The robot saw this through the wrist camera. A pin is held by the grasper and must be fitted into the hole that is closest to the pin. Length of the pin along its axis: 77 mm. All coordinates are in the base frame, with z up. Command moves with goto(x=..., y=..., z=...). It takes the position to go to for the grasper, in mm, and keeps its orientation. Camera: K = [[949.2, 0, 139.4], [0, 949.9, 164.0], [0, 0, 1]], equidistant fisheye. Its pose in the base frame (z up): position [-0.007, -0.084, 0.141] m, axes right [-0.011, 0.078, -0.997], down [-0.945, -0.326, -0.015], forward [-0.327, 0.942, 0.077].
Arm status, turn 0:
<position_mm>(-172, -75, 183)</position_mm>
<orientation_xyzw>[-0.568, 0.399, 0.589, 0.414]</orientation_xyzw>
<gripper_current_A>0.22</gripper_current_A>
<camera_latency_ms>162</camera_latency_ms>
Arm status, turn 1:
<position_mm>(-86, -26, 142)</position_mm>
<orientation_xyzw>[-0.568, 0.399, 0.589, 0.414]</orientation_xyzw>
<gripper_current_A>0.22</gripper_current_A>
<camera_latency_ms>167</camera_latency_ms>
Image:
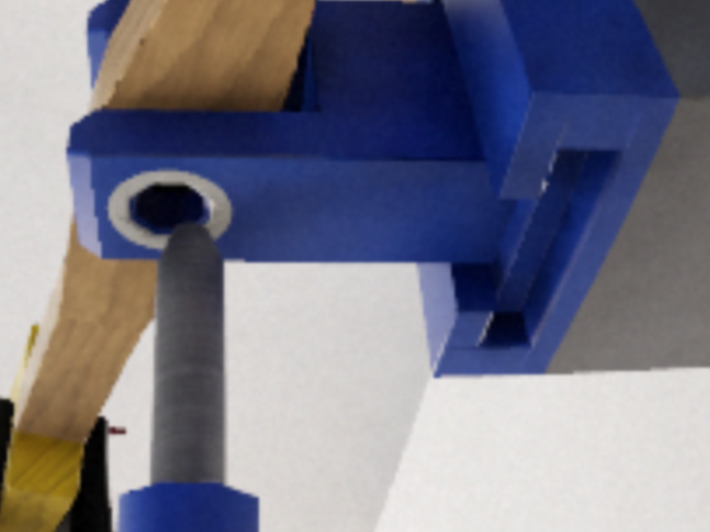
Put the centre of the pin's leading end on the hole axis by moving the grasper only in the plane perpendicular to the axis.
goto(x=-85, y=-27, z=145)
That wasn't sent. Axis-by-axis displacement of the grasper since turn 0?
(86, 49, -41)
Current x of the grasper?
-86 mm
